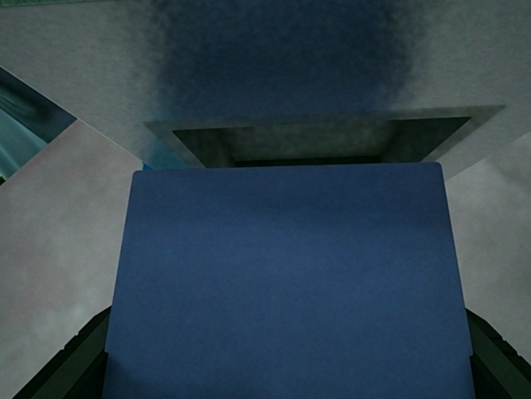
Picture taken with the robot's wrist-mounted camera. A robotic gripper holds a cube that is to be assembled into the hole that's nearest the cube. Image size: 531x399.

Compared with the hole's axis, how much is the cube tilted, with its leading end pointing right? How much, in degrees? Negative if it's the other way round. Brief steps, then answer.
Leading end at [286, 193]
50 mm back along its center line: [291, 364]
If it were straight, that would be at [291, 368]
The difference has a component of 0.9 px left
At about 3.53 px/mm, that's 0.9 / 3.53 = 0.3 mm
Its tail end leans asin(0.3 / 50) = 0° that way
So: 0
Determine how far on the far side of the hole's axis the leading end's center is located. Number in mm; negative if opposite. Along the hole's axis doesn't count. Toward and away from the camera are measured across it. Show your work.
Leading end at [286, 193], hole at [312, 170]
Gap along the axis ≈ 9.3 mm
Pushed straight in, it lands at [286, 166]
Its miss has a component of 5.0 px toward the camera
Scale that way ≈ 0.9 px/mm
Offset = 5.0 / 0.9 = 5.6 mm
So: -5.6
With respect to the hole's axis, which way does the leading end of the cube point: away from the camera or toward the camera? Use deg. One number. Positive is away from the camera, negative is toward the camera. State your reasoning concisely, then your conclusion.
If it were straight, the cube would be seen about 76° from end-on
It's seen about 79° from end-on
Its tail end leans 79 - 76 = 3° away from the camera, so its leading end points toward the camera
So: -3
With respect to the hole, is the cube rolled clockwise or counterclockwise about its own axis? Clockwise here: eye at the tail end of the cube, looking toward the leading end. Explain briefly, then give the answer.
Across its leading end, its midline runs from [185, 195] to [389, 190]
Matched to the hole, that would run from [186, 196] to [390, 189]
So it's rolled about 2° clockwise
So: clockwise
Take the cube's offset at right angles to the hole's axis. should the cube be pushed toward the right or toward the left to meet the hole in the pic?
toward the right
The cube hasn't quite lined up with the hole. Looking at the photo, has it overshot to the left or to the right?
It has overshot to the left.
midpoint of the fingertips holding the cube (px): [287, 315]
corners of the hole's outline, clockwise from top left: [170, 130], [473, 116], [386, 192], [234, 197]
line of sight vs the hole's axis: 72 degrees
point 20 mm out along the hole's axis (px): [315, 226]
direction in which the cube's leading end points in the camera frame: [-0.02, -0.96, 0.28]
